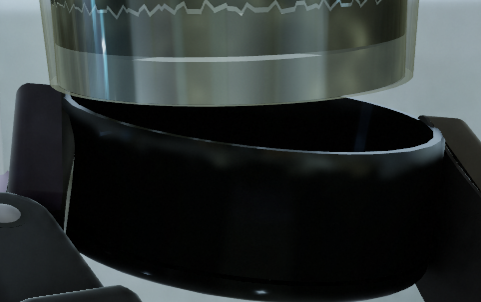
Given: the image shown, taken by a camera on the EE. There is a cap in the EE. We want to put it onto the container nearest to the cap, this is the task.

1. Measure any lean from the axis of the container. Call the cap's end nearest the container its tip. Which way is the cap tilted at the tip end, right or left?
Right
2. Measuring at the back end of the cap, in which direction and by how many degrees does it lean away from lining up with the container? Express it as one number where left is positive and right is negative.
+8°
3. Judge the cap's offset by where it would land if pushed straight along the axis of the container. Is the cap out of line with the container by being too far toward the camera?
No
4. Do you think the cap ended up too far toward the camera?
No
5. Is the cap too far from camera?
Yes
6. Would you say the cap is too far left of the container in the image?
No
